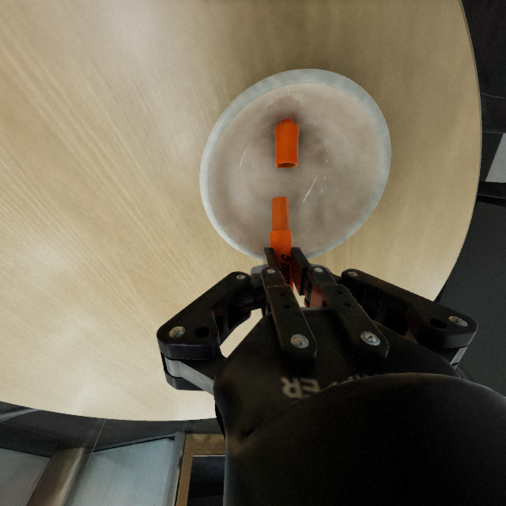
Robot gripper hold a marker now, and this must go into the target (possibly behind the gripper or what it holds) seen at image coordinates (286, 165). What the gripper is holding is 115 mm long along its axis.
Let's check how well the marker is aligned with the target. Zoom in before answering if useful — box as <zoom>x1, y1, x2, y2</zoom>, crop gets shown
<zoom>220, 140, 350, 270</zoom>
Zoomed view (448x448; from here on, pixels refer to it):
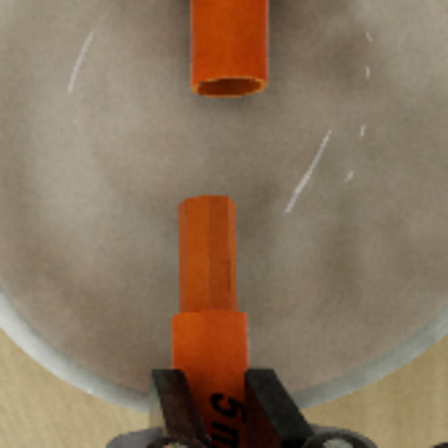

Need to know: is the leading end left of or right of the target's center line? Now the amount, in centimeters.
left, 0.53 cm

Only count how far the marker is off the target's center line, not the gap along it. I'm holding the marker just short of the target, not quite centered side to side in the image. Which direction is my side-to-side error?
Leftward.

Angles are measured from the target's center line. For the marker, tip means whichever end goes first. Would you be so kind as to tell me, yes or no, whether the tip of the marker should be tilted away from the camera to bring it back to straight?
No

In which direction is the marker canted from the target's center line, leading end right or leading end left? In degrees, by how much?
left, 1 degree

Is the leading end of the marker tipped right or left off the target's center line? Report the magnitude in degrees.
left, 1 degree

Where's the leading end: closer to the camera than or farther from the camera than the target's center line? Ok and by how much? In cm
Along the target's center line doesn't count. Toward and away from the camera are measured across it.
Hard to tell from this view: probably between 0.30 cm closer and 0.70 cm farther. A closer look or another angle would help.

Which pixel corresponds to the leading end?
(206, 204)

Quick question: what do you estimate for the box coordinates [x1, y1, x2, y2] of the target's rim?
[197, 78, 262, 96]

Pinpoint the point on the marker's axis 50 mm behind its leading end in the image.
(211, 414)

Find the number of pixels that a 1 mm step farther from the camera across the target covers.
1.2

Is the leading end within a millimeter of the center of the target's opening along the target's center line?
no

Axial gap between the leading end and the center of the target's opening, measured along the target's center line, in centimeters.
2.57 cm

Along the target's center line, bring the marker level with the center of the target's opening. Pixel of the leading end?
(206, 91)

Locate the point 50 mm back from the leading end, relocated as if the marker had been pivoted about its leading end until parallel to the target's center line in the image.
(206, 411)

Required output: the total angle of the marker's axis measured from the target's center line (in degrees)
11 degrees
